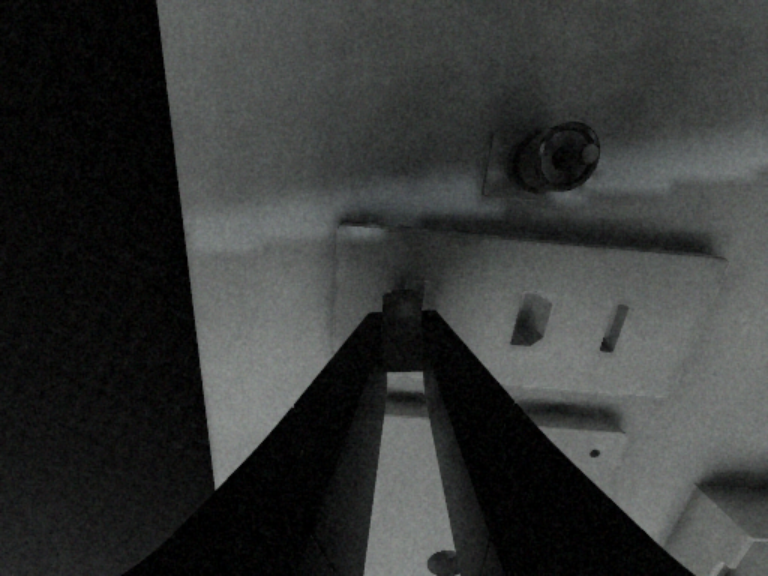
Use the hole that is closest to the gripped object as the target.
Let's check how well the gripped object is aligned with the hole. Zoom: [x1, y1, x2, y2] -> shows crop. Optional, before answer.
[310, 250, 480, 420]
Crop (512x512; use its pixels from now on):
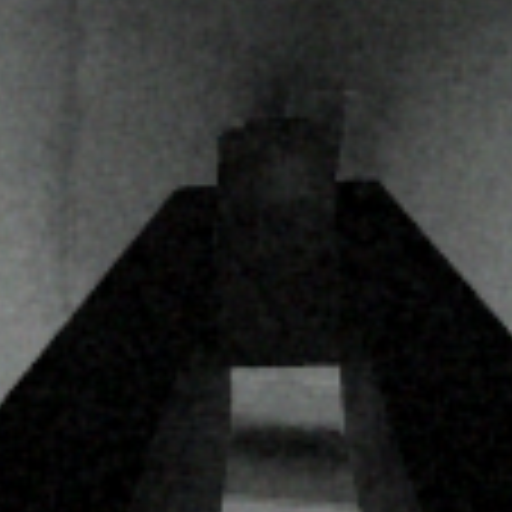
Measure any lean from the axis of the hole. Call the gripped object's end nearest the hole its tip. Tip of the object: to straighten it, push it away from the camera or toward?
Toward
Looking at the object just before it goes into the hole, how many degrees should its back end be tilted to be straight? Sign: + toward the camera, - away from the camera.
-6°
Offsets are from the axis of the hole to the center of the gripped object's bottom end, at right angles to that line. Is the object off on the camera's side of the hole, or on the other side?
the other side
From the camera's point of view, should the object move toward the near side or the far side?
Toward the near side.
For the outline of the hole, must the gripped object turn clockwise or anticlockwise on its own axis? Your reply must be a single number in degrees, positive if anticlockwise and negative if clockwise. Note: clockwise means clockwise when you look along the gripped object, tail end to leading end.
-9
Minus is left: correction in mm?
3.9 mm
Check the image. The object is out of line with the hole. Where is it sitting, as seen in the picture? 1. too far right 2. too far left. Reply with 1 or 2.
2
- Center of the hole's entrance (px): (315, 180)
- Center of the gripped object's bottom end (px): (281, 204)
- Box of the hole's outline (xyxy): [269, 87, 364, 267]
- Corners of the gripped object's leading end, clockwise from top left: (243, 119), (310, 116), (318, 285), (254, 287)
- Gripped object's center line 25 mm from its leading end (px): (278, 305)
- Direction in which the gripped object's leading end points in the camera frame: [0.07, -0.21, 0.97]
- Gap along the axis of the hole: 1.2 mm
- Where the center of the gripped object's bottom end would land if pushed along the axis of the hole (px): (281, 199)
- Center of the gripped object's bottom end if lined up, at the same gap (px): (316, 184)
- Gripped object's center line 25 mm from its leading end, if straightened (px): (298, 334)
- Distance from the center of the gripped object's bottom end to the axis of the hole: 4.2 mm
